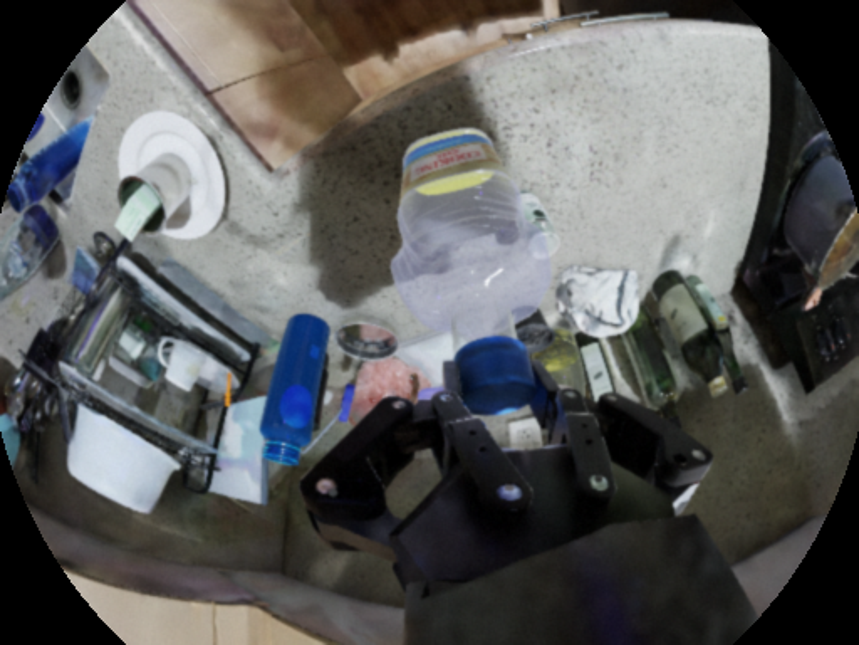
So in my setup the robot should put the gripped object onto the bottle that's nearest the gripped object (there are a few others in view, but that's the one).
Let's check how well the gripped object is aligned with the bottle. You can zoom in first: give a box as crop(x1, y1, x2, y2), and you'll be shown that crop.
crop(420, 290, 590, 460)
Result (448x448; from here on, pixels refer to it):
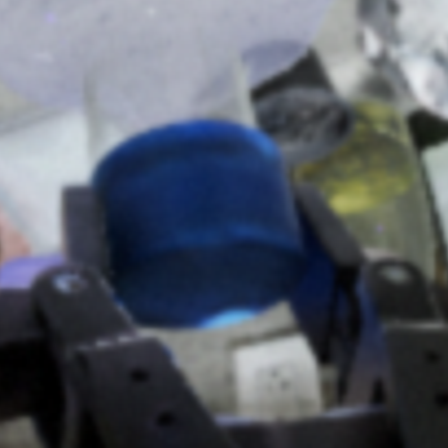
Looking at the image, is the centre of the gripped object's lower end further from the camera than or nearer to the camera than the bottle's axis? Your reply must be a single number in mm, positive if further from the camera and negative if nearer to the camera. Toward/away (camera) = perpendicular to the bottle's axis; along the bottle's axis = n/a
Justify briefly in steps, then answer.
Leading end at [186, 175], bottle at [173, 156]
Gap along the axis ≈ 2.9 mm
Pushed straight on, it lands at [184, 164]
Its miss has a component of 9.4 px further from the camera
Scale that way ≈ 2.53 px/mm
Offset = 9.4 / 2.53 = 3.7 mm
Answer: 3.7
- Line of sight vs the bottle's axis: 58 degrees
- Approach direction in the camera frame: [-0.01, -0.79, 0.62]
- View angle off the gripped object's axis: 59 degrees
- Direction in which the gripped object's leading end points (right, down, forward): [-0.02, -0.78, 0.62]
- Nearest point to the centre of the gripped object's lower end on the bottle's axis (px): [175, 168]
